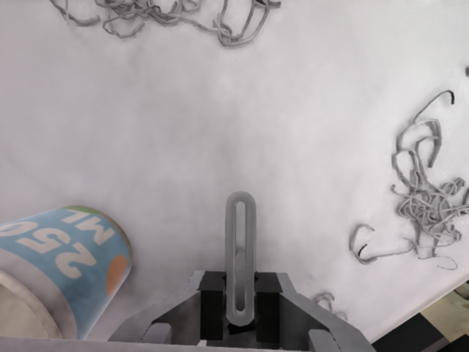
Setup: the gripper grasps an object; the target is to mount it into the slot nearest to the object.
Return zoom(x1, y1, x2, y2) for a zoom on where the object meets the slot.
zoom(140, 202, 290, 352)
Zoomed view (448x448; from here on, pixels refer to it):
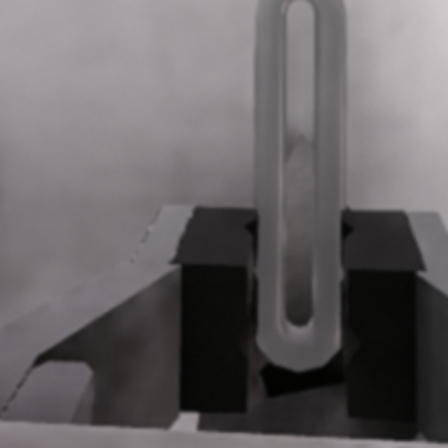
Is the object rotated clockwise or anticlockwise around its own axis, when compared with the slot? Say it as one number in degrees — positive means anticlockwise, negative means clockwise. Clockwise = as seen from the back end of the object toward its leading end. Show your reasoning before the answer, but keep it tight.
Across its leading end, its midline runs from (271, 365) to (325, 367)
Matched to the slot, that would run from (271, 365) to (326, 367)
So it's rolled about 1° anticlockwise
=> 1
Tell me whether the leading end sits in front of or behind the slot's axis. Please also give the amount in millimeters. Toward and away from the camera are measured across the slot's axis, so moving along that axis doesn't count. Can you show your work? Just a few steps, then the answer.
Leading end at (298, 366), slot at (307, 371)
Gap along the axis ≈ 3.2 mm
Pushed straight in, it lands at (304, 382)
Its miss has a component of 8.3 px toward the viewer
Scale that way ≈ 6.39 px/mm
Offset = 8.3 / 6.39 = 1.3 mm
=> 1.3 mm in front
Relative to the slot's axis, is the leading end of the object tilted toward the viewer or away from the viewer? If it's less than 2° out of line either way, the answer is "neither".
Toward
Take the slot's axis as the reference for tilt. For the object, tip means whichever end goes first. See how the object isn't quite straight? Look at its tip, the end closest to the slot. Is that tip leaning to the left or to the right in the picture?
Left
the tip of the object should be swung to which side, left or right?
right
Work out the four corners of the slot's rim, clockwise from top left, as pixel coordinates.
(259, 364), (354, 344), (358, 379), (257, 400)
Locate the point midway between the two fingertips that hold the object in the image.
(299, 250)
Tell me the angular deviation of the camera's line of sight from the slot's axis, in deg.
40
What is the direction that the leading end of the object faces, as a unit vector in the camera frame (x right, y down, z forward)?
[-0.01, 1.00, -0.05]
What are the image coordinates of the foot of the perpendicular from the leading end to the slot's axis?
(301, 355)
